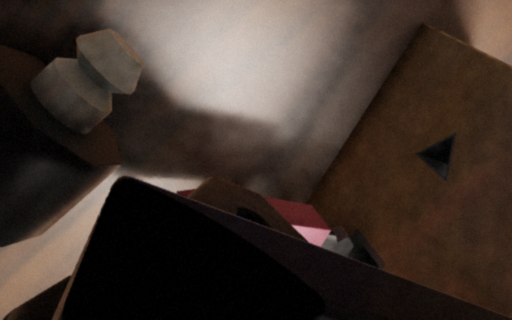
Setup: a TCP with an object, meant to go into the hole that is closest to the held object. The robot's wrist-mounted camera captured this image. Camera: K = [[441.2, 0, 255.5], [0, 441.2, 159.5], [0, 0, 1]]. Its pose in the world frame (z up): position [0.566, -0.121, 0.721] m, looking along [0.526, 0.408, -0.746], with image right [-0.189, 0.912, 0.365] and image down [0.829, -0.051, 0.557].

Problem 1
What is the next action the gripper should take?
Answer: Move the object 0.8 cm toward the bottom of the picture. Then guide it straight in.
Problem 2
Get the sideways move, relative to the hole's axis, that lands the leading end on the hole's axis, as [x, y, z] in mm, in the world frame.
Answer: [5.8, -1.8, 5.1]
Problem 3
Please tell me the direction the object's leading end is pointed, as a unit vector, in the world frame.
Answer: [0.30, 0.96, -0.02]
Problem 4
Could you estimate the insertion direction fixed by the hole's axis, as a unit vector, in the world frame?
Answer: [0.30, 0.95, 0.00]
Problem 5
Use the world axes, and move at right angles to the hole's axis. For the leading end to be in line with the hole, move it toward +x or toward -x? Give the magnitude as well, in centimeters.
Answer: 0.6 cm +x
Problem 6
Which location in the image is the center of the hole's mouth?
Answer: (347, 276)
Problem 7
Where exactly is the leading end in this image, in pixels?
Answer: (344, 249)
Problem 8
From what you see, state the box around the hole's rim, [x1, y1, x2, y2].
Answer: [319, 235, 379, 318]
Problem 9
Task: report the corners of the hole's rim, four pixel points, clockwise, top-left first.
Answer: (355, 235), (379, 266), (338, 318), (319, 285)
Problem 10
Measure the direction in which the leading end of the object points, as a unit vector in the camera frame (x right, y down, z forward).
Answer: [0.81, 0.19, 0.56]
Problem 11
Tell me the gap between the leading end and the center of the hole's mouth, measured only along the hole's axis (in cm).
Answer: 0.2
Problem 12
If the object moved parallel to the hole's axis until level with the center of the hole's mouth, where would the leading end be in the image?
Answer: (349, 249)
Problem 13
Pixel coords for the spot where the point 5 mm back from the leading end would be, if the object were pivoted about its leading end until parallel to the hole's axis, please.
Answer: (331, 247)
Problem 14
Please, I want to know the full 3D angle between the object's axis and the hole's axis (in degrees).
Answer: 1.0
